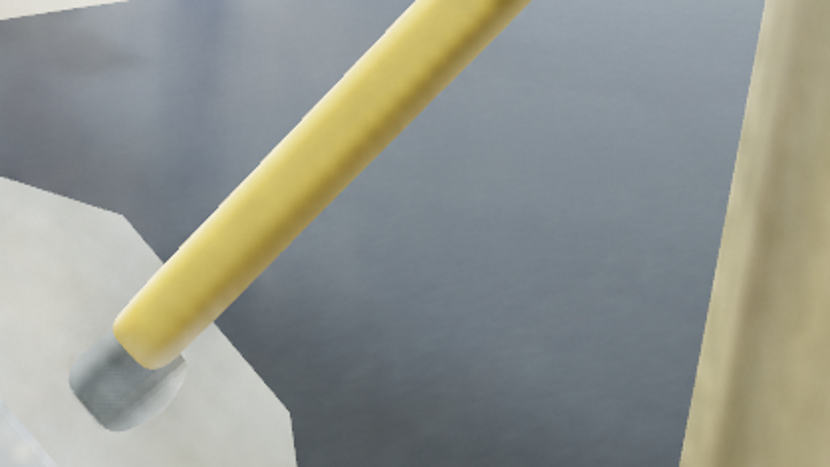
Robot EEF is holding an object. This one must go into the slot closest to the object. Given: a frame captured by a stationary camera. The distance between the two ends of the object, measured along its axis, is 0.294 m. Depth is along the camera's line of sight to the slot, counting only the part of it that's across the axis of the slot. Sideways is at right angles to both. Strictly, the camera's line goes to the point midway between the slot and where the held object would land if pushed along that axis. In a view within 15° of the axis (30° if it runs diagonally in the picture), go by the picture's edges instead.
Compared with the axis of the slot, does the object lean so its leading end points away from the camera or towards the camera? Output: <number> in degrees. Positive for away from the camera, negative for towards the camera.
+1
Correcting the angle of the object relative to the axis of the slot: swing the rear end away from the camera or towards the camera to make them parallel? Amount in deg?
Away, 1°
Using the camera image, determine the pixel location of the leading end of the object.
(150, 333)
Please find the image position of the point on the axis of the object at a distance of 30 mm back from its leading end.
(404, 88)
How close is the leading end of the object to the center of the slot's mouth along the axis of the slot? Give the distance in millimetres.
4.2 mm
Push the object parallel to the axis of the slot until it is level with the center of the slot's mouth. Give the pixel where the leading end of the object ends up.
(116, 362)
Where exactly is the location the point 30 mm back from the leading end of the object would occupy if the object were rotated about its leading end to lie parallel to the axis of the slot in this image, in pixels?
(420, 101)
